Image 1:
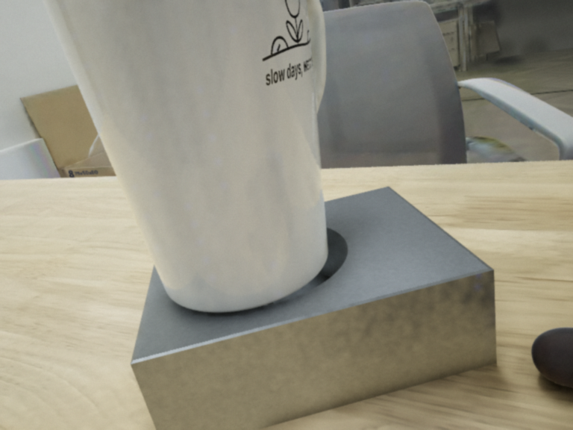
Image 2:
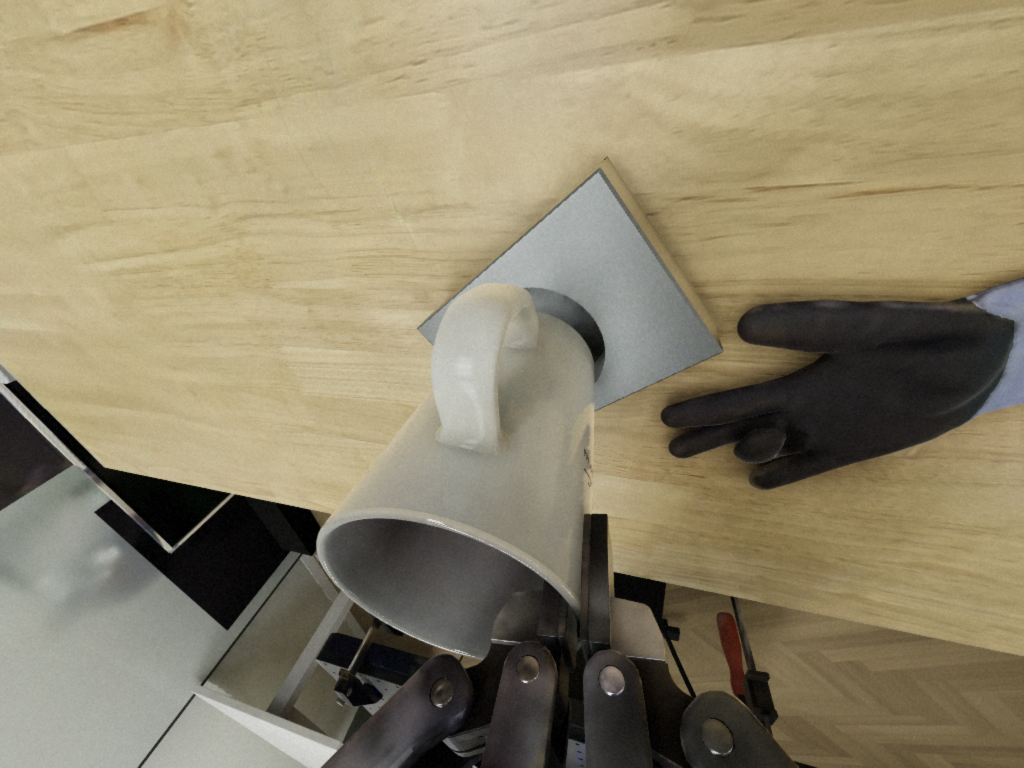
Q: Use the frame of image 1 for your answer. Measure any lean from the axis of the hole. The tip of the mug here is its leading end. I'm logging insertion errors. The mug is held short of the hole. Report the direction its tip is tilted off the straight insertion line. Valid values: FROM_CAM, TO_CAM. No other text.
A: FROM_CAM
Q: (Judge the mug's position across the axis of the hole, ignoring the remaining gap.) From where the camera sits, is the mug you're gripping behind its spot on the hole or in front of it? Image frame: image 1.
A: In front
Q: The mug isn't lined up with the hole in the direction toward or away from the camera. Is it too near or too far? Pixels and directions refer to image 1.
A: Too near
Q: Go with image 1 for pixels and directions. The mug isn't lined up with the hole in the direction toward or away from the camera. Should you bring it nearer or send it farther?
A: Farther
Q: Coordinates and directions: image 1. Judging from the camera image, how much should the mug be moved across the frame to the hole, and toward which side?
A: 7.1 mm toward the right
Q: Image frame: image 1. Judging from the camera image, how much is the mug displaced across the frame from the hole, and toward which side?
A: 7.1 mm toward the left
